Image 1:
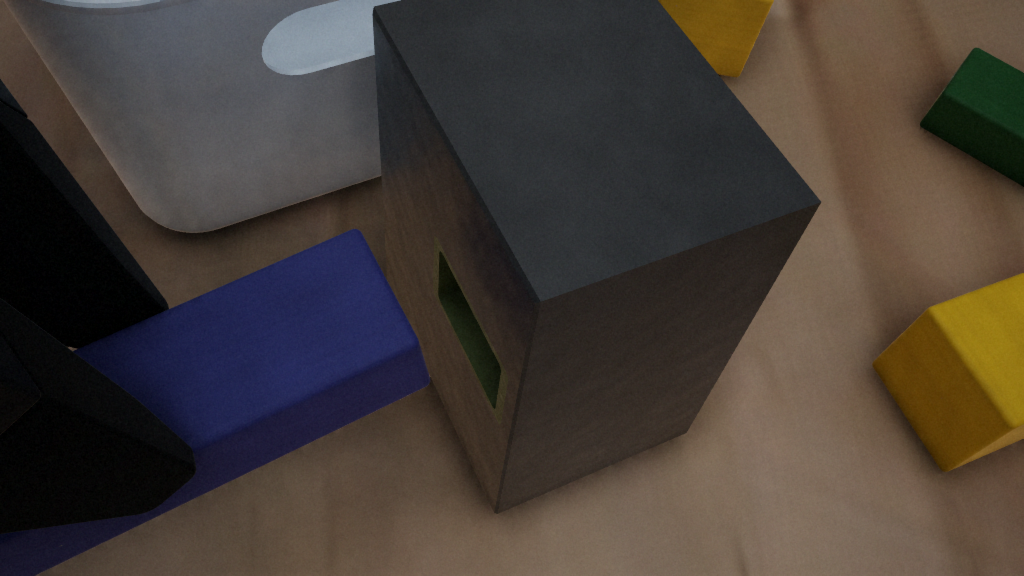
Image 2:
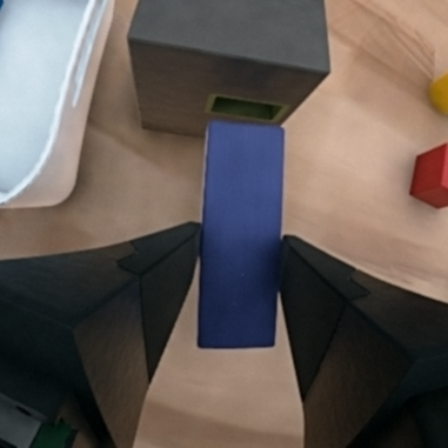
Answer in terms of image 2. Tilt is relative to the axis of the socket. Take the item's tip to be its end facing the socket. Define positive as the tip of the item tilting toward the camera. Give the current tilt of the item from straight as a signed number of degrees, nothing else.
8.3

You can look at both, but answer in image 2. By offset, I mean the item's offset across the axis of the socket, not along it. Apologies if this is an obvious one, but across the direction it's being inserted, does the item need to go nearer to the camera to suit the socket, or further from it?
further
